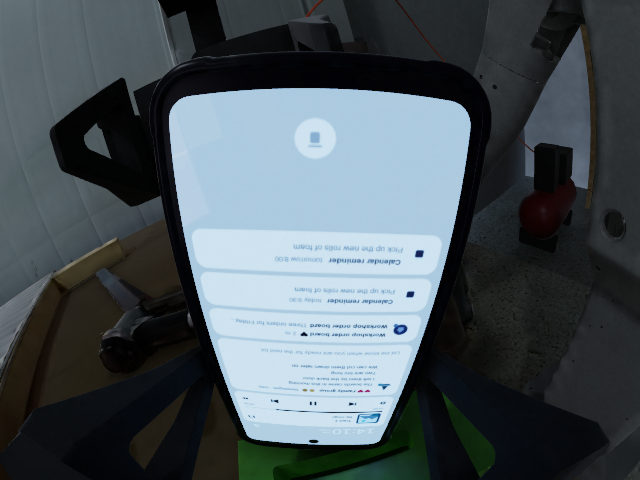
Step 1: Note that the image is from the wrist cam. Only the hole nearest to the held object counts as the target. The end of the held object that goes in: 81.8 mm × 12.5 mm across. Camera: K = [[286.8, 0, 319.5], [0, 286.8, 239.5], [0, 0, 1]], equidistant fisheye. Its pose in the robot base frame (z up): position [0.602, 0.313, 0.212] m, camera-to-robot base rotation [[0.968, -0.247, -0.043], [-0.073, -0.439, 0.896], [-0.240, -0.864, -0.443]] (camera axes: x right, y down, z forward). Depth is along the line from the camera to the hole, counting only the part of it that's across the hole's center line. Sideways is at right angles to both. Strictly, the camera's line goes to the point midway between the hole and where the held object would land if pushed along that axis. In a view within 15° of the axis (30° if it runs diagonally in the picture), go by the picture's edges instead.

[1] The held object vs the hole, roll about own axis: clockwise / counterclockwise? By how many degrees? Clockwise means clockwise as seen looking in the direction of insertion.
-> clockwise, 13 degrees

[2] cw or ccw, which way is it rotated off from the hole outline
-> cw

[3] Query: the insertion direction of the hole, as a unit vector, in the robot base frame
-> [0.00, 0.00, -1.00]

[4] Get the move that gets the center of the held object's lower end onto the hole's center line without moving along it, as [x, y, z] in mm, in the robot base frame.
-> [13.0, -11.0, 0.0]

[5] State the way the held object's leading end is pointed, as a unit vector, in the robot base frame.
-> [-0.26, 0.02, -0.97]

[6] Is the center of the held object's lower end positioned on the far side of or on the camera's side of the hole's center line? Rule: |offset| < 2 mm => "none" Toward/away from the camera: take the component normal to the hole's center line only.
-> far side

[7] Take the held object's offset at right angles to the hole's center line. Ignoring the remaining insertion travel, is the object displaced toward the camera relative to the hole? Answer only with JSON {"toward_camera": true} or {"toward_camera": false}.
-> {"toward_camera": false}

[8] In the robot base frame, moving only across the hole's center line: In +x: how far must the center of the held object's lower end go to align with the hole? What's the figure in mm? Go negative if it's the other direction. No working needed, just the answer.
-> 13

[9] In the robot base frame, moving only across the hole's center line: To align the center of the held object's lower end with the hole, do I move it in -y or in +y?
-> -y

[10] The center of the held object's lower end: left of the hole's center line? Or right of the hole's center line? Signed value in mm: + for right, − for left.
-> -7

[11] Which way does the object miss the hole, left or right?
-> left

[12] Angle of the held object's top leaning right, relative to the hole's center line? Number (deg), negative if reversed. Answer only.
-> 13

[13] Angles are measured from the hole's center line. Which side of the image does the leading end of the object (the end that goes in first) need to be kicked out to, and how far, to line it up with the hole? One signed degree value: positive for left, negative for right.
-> -13°

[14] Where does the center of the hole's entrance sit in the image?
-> [342, 461]

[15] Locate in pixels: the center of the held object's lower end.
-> [313, 442]

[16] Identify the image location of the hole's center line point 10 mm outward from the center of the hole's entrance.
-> [338, 455]

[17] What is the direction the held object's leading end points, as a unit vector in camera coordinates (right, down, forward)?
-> [-0.02, 0.89, 0.45]

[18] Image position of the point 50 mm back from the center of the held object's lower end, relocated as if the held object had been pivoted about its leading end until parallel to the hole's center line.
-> [284, 400]

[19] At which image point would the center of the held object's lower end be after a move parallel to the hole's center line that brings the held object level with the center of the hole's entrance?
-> [318, 448]
